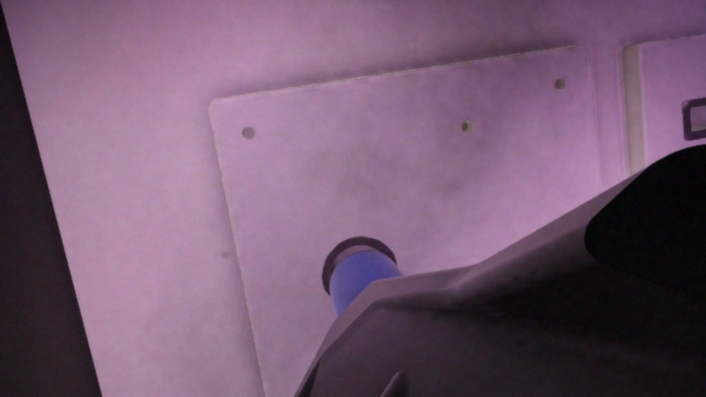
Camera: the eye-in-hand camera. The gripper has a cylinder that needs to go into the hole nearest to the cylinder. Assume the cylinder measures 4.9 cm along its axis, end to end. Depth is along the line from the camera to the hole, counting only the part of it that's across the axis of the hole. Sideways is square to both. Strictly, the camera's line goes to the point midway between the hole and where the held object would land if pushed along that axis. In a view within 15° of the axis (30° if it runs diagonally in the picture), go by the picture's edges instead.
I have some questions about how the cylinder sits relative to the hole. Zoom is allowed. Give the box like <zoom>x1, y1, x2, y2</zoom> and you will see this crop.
<zoom>250, 170, 470, 390</zoom>
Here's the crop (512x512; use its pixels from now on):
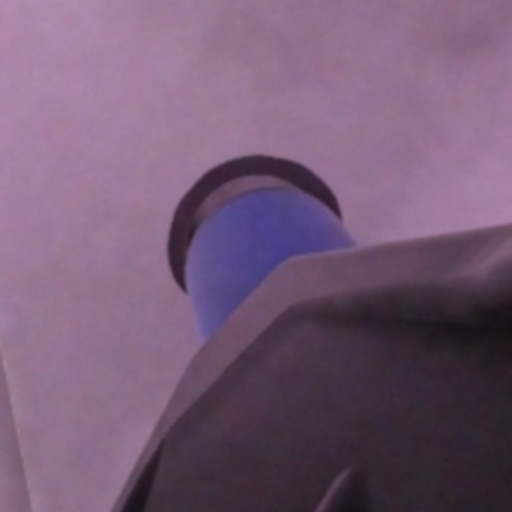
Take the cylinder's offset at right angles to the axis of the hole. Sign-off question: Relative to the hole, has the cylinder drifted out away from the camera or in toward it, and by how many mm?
In toward the camera, 8.3 mm
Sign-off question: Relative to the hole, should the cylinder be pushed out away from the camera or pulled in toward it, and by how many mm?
Out away from the camera, 8.3 mm
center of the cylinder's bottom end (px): (269, 268)
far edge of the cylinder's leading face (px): (306, 340)
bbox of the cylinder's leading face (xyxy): [185, 185, 352, 349]
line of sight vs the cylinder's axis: 19°
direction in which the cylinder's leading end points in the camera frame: [-0.12, -0.12, 0.99]
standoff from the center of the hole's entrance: 32.9 mm
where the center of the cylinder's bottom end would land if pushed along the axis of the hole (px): (226, 185)
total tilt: 1°
